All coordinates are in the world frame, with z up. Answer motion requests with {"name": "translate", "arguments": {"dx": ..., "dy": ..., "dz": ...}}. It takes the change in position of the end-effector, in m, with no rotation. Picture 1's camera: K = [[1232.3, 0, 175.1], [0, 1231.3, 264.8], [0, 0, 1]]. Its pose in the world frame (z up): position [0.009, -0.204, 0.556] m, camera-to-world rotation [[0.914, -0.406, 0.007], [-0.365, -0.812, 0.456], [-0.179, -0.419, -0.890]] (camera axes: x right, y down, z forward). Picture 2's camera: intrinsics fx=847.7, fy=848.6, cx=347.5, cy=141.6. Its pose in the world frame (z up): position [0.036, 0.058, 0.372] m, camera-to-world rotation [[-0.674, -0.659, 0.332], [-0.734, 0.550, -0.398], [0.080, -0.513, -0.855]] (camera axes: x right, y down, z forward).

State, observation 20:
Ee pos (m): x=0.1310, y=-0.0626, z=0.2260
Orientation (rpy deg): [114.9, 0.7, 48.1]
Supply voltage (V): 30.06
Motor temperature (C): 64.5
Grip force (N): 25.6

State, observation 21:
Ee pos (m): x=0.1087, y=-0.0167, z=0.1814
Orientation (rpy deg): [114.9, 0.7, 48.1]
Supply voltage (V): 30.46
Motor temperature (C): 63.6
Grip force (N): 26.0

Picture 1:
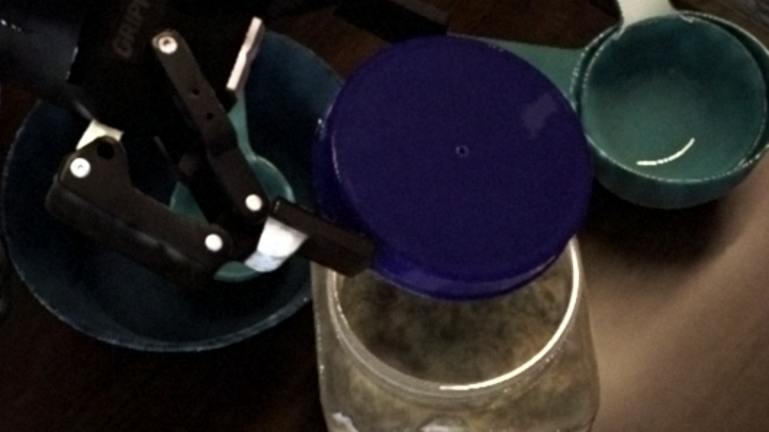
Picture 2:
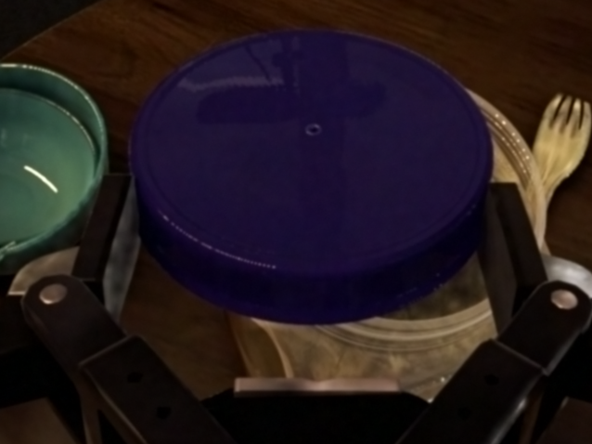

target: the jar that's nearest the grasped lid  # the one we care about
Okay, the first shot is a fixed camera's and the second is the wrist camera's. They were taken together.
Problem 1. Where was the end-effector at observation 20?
x=0.1310, y=-0.0626, z=0.2260

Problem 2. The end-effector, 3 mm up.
{"name": "translate", "arguments": {"dx": 0.0000, "dy": 0.0000, "dz": 0.0030}}

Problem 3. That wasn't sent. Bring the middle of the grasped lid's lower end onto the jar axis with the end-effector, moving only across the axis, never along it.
{"name": "translate", "arguments": {"dx": -0.0109, "dy": -0.0259, "dz": 0.0000}}
